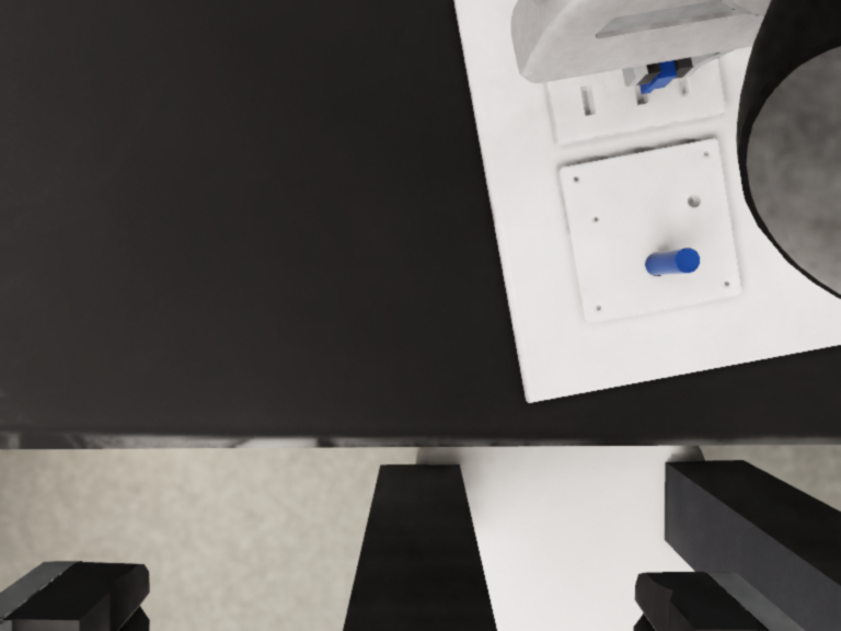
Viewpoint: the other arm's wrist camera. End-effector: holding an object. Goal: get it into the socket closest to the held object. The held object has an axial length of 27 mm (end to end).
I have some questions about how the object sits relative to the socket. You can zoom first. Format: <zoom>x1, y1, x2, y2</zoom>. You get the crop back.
<zoom>580, 40, 690, 150</zoom>
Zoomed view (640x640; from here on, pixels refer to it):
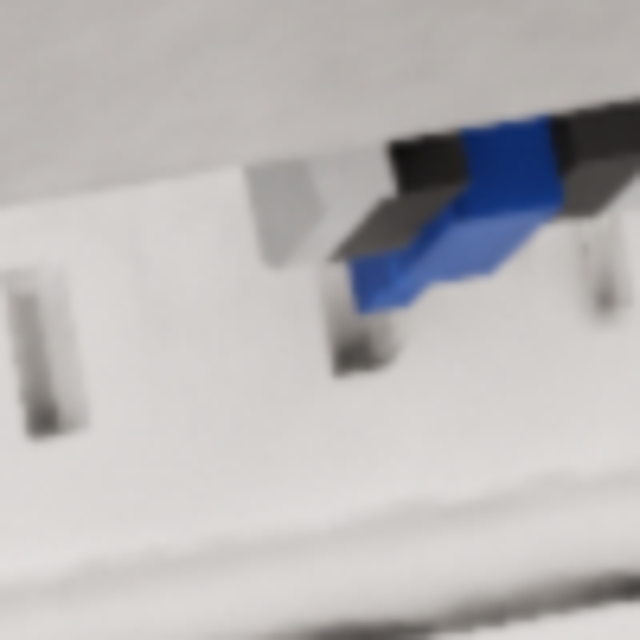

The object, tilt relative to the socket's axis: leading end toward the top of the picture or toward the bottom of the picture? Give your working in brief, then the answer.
Leading end at [379, 237]
20 mm back along its center line: [462, 148]
If it were straight, that would be at [461, 162]
The difference has a component of 14.5 px toward the top of the picture
At about 9.65 px/mm, that's 14.5 / 9.65 = 1.5 mm
Its back end leans asin(1.5 / 20) = 4° that way, so its leading end points toward the bottom of the picture
Answer: down

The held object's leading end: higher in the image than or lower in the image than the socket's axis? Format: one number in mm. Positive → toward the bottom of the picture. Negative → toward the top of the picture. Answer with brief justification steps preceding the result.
Leading end at [379, 237], socket at [364, 288]
Gap along the axis ≈ 10.0 mm
Pushed straight in, it lands at [341, 272]
Its miss has a component of 16.0 px toward the top of the picture
Scale that way ≈ 8.81 px/mm
Offset = 16.0 / 8.81 = 1.8 mm
Answer: -1.8

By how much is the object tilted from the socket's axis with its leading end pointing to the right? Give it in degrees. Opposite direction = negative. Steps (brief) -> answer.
Leading end at [379, 237]
20 mm back along its center line: [462, 148]
If it were straight, that would be at [461, 162]
The difference has a component of 0.9 px to the right
At about 9.42 px/mm, that's 0.9 / 9.42 = 0.1 mm
Its back end leans asin(0.1 / 20) = 0° that way
Answer: 0

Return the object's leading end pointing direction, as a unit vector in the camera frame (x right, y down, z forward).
[-0.01, 0.02, 1.00]

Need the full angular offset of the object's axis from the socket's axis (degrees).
4
